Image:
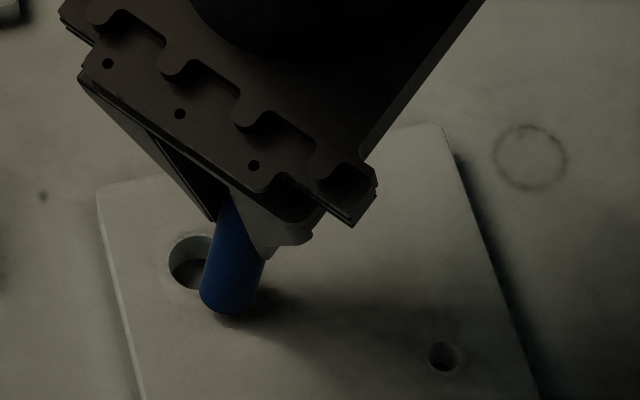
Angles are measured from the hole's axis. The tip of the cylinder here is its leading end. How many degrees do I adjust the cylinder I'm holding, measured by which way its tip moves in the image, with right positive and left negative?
7.5°

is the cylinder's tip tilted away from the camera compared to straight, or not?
no

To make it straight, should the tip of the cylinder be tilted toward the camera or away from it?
The tip should be tilted 8.8° away from the camera.

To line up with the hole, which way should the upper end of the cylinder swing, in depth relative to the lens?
Toward the lens

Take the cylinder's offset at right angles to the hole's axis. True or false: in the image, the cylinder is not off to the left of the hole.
True

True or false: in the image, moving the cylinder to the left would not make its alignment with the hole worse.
True

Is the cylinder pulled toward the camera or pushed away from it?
pulled
